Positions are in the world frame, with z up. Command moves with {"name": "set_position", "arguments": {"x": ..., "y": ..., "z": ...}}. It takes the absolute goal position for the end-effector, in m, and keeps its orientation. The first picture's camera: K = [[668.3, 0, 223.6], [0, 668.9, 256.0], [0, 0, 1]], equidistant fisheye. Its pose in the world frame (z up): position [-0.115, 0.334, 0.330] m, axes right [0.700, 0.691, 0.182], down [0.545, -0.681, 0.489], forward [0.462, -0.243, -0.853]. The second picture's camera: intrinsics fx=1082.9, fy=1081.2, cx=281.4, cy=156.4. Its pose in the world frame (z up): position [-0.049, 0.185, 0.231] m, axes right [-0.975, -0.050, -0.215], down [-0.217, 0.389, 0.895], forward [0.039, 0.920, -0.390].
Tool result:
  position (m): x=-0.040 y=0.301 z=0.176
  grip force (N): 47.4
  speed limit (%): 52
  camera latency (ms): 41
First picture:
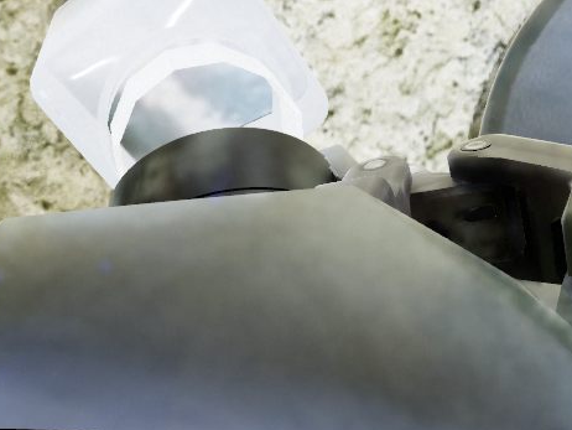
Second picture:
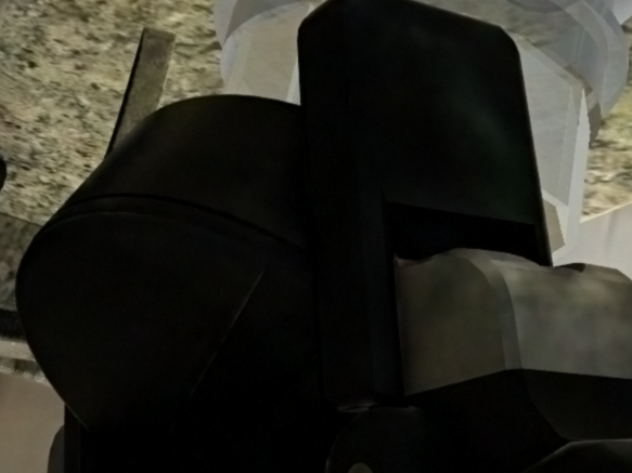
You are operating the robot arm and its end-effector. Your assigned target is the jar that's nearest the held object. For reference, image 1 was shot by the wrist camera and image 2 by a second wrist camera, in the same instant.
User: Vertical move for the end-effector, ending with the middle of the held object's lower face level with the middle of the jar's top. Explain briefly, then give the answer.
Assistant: Now at x=-0.040 y=0.301 z=0.176
Move by x=0.000 y=0.000 z=-0.012
x: -0.040 + 0.000 = -0.040
y: 0.301 + 0.000 = 0.301
z: 0.176 - 0.012 = 0.164
Answer: {"name": "set_position", "arguments": {"x": -0.040, "y": 0.301, "z": 0.164}}
